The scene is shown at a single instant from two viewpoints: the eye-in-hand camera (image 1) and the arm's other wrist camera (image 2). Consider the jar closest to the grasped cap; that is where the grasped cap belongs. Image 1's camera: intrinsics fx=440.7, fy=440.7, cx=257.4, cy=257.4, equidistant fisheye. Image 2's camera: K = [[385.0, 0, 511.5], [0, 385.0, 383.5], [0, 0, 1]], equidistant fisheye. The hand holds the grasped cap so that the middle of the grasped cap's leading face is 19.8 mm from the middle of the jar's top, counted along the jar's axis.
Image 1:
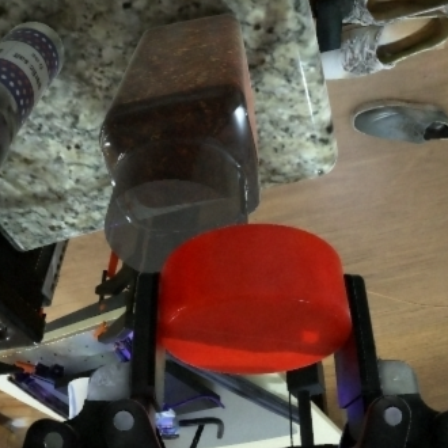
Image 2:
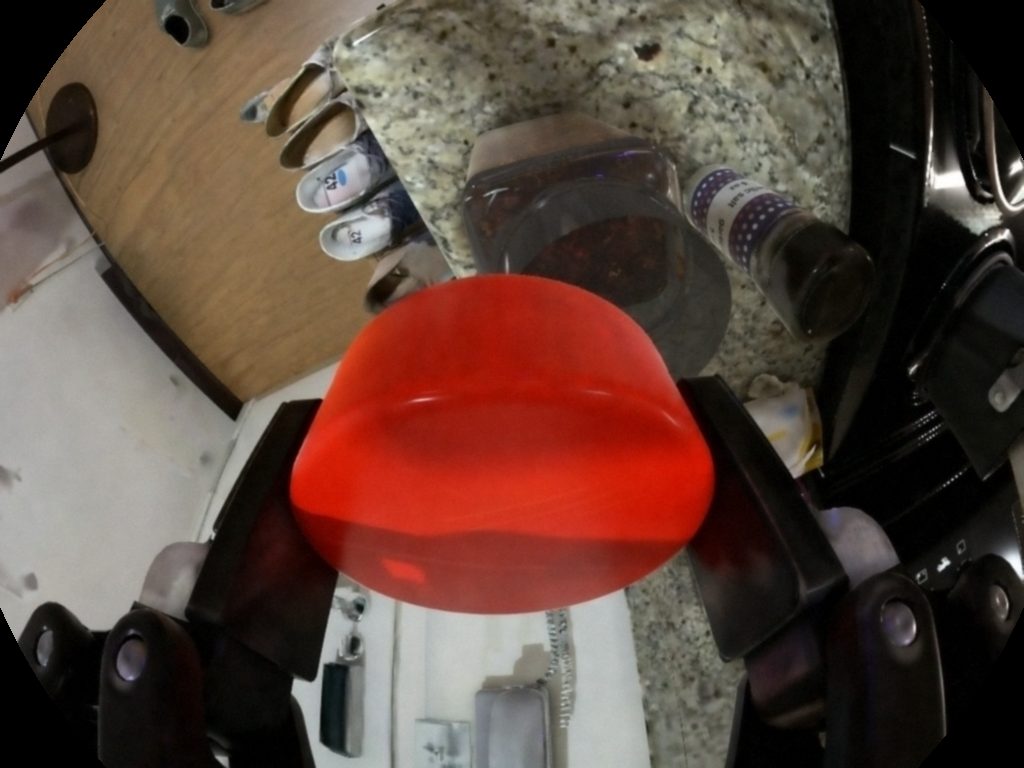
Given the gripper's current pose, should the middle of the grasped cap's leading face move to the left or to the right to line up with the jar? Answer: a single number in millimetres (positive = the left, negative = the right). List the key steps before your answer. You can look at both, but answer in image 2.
Leading end at (502, 433), jar at (622, 335)
Gap along the axis ≈ 19.8 mm
Pushed straight on, it lands at (498, 355)
Its miss has a component of 126.3 px to the left
Scale that way ≈ 5.01 px/mm
Offset = 126.3 / 5.01 = 25.2 mm
So: -25.2
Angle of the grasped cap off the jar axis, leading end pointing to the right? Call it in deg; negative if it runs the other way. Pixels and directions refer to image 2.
-1
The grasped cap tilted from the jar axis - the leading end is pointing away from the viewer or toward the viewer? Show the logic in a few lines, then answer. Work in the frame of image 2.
Leading end at (502, 433)
20 mm back along its center line: (506, 541)
If it were straight, that would be at (507, 547)
The difference has a component of 6.6 px toward the viewer
At about 3.3 px/mm, that's 6.6 / 3.3 = 2.0 mm
Its back end leans asin(2.0 / 20) = 6° that way, so its leading end points away from the viewer
So: Away
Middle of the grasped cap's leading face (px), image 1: (252, 277)
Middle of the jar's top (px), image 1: (175, 236)
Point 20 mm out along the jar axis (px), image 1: (171, 283)
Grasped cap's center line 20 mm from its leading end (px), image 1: (254, 336)
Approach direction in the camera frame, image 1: [-0.05, -0.76, 0.65]
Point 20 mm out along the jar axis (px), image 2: (653, 408)
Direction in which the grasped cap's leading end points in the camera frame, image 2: [-0.04, -0.62, 0.78]
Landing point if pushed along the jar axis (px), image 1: (249, 231)
